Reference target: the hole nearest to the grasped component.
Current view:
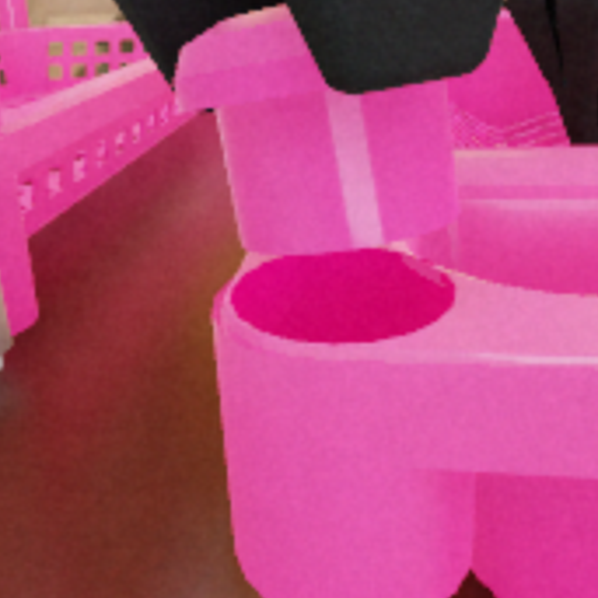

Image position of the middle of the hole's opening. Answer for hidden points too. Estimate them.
(341, 290)
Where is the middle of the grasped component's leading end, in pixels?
(349, 226)
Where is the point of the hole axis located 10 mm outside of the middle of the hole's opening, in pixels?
(338, 200)
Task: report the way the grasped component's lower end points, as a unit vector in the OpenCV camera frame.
[0.16, 0.98, 0.14]
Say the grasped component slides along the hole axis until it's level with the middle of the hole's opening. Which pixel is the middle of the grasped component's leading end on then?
(351, 297)
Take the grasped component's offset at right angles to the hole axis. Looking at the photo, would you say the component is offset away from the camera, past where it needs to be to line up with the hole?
No
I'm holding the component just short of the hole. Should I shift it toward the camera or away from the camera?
I should shift it away from the camera.
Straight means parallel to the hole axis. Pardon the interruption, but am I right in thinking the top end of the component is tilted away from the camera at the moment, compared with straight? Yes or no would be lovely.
Yes
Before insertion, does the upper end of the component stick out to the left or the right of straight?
left
